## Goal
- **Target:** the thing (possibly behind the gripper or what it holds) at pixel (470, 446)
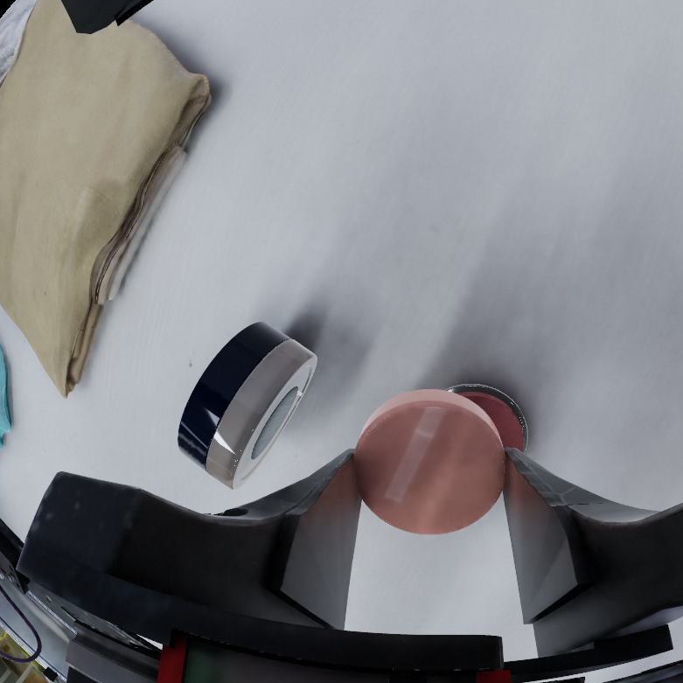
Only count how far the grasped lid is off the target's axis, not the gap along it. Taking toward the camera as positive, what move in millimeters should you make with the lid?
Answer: -8.2 mm

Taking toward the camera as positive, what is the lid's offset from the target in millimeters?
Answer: 8.2 mm

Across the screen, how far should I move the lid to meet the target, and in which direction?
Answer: 17.2 mm to the right

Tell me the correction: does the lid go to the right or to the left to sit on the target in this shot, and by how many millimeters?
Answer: To the right, 17.2 millimeters

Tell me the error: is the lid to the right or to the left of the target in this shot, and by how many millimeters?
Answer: To the left, 17.2 millimeters
